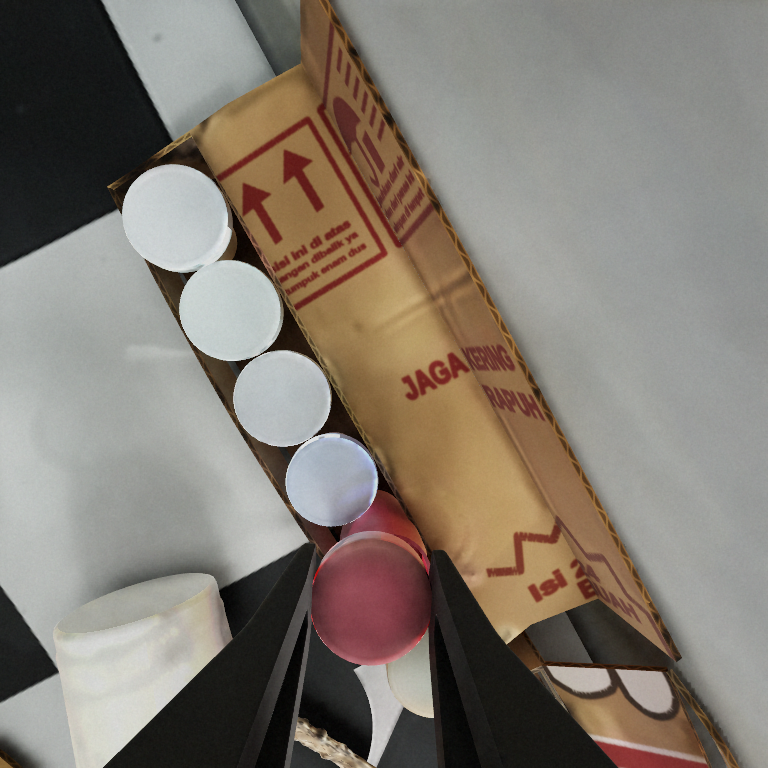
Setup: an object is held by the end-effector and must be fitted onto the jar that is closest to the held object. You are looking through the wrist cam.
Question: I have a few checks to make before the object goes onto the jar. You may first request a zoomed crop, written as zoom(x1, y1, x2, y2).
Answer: zoom(230, 460, 480, 710)
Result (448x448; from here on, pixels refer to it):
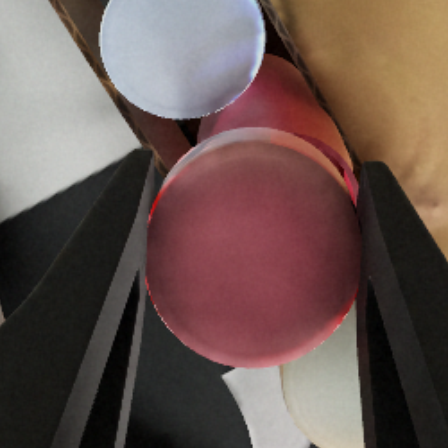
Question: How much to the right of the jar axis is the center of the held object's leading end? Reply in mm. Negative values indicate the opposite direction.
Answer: -5
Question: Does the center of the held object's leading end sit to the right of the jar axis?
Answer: No
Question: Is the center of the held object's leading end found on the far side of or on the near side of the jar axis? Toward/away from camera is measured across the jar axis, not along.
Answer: Near side
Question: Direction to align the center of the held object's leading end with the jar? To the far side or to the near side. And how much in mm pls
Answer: 1 mm to the far side
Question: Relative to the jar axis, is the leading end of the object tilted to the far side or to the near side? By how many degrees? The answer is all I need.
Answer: 10° to the far side
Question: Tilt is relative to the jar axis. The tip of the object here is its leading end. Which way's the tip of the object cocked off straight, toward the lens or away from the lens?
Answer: Away
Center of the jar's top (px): (281, 211)
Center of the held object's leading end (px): (253, 232)
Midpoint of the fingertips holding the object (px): (256, 183)
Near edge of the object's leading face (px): (236, 128)
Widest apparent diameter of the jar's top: 164 px
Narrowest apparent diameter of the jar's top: 154 px
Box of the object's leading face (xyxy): [149, 126, 357, 341]
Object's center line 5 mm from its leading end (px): (253, 244)
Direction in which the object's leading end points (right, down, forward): [-0.02, 0.09, 1.00]
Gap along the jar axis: 7 mm
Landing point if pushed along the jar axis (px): (251, 211)
